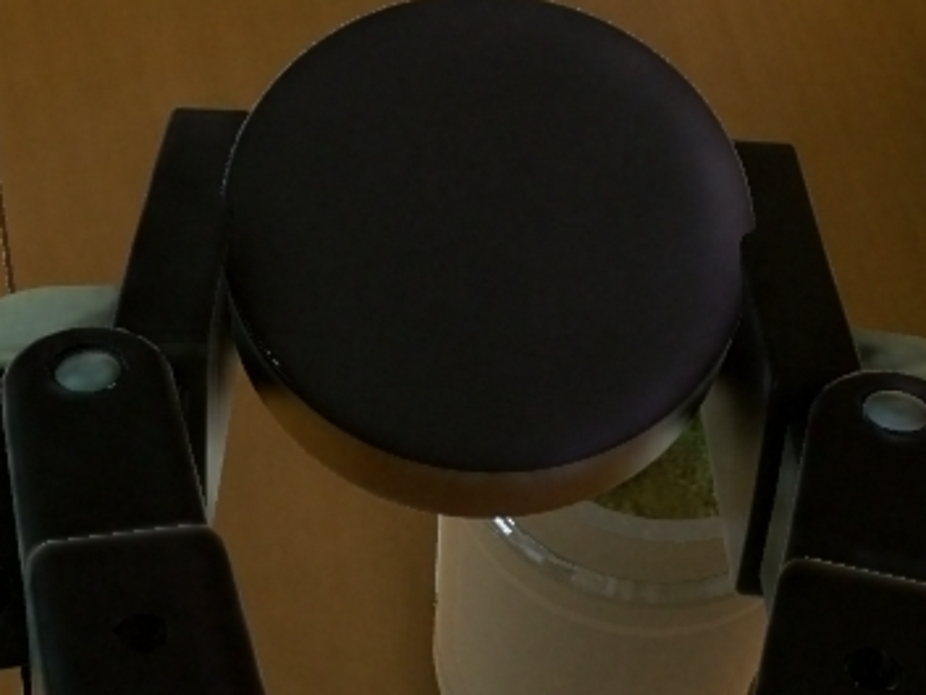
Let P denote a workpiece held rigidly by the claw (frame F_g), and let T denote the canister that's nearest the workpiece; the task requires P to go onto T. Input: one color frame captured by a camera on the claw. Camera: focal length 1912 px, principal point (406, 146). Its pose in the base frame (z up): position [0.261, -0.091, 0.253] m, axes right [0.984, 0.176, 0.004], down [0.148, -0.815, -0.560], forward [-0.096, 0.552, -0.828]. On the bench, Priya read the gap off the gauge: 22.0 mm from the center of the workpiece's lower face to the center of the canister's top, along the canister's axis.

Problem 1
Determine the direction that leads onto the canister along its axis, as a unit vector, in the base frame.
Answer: [0.00, 0.00, -1.00]
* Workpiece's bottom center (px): (479, 275)
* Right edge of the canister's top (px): (860, 389)
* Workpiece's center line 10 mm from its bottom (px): (486, 223)
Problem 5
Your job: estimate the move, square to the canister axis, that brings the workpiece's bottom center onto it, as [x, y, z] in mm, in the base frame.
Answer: [17.7, 6.9, 0.0]
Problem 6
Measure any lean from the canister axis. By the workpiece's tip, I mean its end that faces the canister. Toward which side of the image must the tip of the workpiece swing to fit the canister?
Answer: Right
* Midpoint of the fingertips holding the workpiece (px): (477, 210)
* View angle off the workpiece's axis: 25°
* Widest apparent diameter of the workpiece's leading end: 507 px
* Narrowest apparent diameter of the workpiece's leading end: 457 px
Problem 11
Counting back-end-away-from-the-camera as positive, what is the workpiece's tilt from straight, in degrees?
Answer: -5 degrees
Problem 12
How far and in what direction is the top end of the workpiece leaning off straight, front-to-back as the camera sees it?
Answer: 5° toward the camera
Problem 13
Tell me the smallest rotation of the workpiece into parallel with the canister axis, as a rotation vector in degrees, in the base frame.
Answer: [-5, -2, 0]
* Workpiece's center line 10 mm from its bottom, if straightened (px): (483, 214)
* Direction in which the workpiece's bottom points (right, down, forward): [-0.03, 0.48, 0.87]
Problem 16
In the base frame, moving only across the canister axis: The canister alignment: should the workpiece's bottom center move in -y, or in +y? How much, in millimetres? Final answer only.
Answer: +y, 7 mm
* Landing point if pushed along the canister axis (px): (471, 390)
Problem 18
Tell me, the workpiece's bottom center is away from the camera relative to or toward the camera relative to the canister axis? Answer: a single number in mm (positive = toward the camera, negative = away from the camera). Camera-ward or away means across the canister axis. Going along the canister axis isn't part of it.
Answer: +7
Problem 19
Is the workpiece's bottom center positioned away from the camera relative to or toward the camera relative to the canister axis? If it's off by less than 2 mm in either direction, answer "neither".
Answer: Toward
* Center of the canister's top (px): (661, 356)
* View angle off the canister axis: 29°
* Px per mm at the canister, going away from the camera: 9.0
